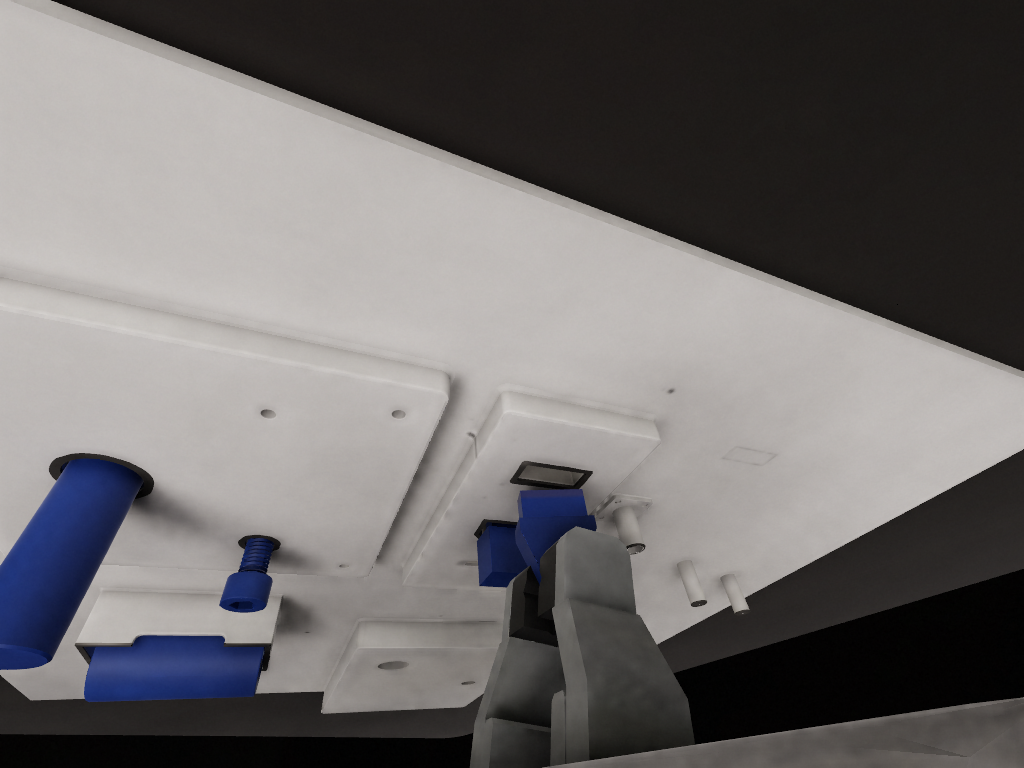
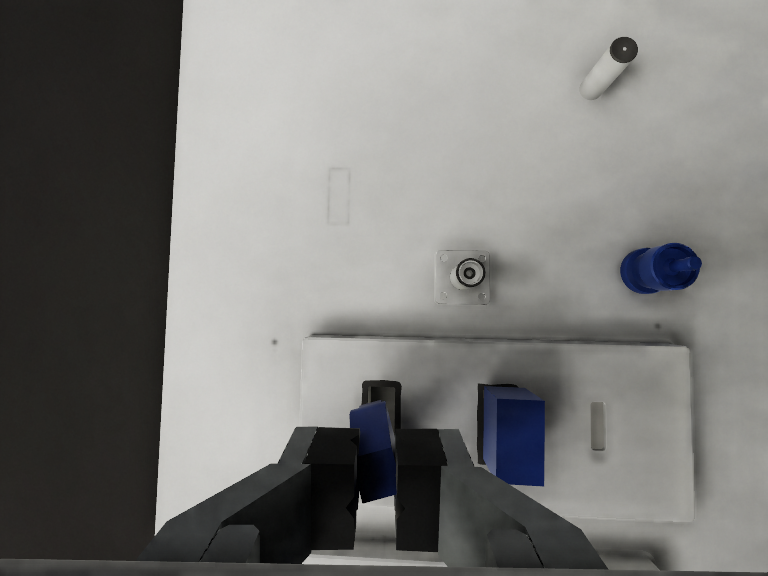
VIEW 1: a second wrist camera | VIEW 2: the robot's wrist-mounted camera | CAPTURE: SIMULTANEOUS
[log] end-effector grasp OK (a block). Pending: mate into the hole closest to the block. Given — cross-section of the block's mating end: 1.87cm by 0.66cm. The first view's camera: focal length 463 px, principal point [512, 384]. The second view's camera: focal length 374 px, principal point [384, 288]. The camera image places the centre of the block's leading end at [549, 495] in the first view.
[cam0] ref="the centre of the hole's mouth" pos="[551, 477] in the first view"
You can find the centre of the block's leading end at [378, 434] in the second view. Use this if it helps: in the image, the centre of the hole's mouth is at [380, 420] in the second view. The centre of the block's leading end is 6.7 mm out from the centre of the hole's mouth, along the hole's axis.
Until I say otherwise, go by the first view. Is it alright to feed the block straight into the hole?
Not yet. Tilt the block's rear end 3° nearer to the camera, pivoting on its leading end. Turn it 16° clockwise, as seen from its rear end. Move the block 0.0017 m to the right and 0.0012 m further from the camera. Then push it straight in.

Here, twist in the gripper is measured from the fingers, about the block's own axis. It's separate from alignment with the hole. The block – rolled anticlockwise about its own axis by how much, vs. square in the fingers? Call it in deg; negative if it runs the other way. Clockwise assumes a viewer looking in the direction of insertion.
16

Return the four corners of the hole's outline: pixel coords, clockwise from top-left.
[527, 464], [587, 473], [574, 488], [516, 480]

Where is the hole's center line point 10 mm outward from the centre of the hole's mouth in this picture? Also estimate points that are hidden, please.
[557, 506]

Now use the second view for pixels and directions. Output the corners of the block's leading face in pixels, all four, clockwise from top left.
[359, 405], [381, 399], [397, 463], [375, 470]

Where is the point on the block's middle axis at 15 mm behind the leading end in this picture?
[377, 454]

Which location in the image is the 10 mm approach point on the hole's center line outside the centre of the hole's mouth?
[378, 431]

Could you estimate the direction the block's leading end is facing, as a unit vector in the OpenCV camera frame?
[0.00, 0.07, 1.00]

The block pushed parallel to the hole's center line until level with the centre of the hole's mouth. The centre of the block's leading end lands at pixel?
[380, 427]

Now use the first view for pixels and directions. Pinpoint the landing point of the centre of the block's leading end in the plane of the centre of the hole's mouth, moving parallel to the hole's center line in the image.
[546, 475]

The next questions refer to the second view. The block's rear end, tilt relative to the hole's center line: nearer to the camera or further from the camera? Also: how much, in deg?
Nearer, 1°
